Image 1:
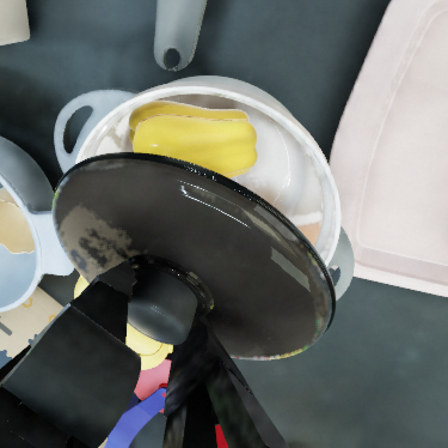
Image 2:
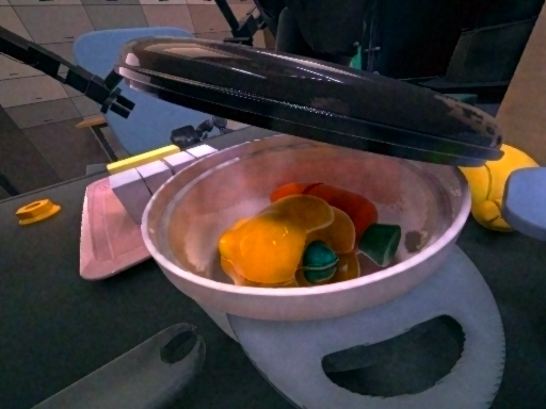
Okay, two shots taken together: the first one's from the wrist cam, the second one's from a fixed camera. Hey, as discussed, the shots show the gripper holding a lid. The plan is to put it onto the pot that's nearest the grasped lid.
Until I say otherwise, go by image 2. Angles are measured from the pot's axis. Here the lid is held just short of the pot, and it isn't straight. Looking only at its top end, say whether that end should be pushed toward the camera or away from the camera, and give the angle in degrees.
Toward the camera, 6°
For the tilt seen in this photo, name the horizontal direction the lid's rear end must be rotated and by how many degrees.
Left, 20°
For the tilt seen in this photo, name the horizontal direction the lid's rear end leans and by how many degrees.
Right, 20°
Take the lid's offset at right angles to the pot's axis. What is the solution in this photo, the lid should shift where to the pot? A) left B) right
A
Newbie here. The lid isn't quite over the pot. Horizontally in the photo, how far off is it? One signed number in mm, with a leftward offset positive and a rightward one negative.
-8 mm
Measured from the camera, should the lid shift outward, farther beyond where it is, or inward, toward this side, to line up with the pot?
Inward
